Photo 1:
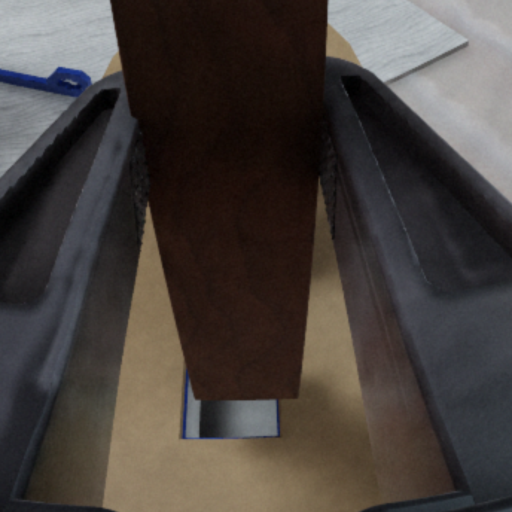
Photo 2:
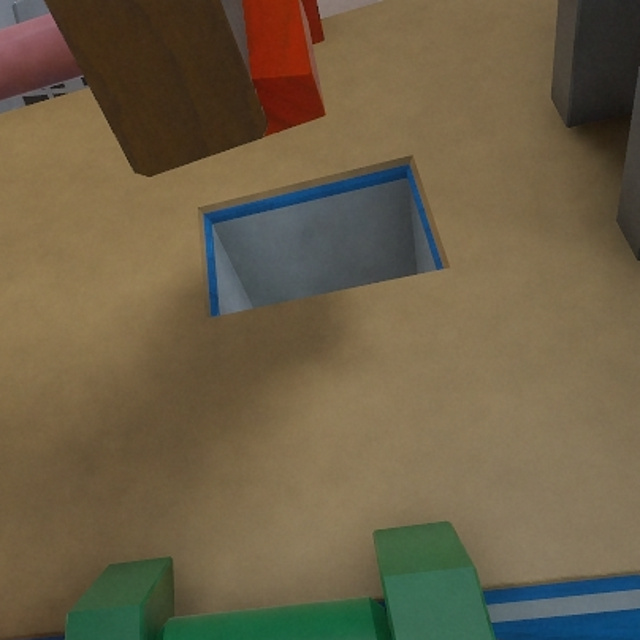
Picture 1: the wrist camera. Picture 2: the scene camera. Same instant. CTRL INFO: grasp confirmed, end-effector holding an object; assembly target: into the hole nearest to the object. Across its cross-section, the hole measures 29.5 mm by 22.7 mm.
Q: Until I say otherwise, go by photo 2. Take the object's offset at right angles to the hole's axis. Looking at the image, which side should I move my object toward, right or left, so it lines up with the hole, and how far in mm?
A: Right, 6.6 mm
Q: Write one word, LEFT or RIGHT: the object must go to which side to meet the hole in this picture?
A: RIGHT
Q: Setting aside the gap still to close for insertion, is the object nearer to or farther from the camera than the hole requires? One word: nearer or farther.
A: nearer
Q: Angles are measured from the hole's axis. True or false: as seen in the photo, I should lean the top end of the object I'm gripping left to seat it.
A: False
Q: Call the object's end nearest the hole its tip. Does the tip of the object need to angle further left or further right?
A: Further left
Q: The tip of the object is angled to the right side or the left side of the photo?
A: It is angled to the right side.
